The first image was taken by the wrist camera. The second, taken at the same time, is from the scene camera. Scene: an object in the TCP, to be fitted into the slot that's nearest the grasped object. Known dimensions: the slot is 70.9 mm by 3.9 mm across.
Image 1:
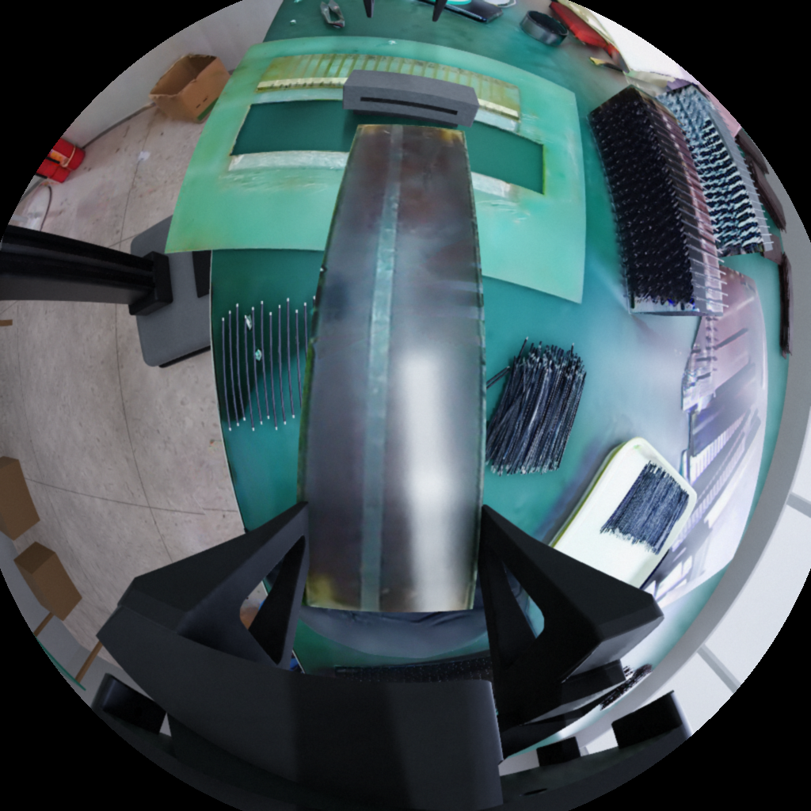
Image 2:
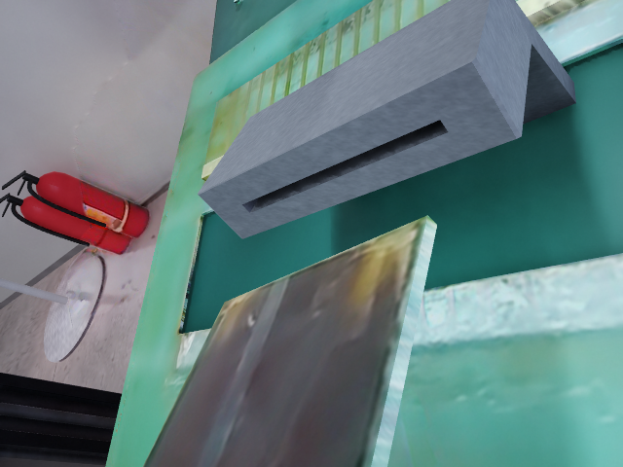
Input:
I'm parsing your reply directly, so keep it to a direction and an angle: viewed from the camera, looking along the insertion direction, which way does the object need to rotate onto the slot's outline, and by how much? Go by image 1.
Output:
clockwise 6°

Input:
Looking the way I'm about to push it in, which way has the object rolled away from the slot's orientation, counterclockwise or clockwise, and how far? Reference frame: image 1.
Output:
Counterclockwise, 6°.

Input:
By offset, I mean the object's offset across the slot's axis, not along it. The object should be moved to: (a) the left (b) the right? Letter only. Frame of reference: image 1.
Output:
a

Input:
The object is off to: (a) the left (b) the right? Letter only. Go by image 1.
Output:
b

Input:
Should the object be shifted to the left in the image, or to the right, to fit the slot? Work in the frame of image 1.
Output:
It should be shifted to the left.

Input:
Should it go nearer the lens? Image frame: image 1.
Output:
Yes

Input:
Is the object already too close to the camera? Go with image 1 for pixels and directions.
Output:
No
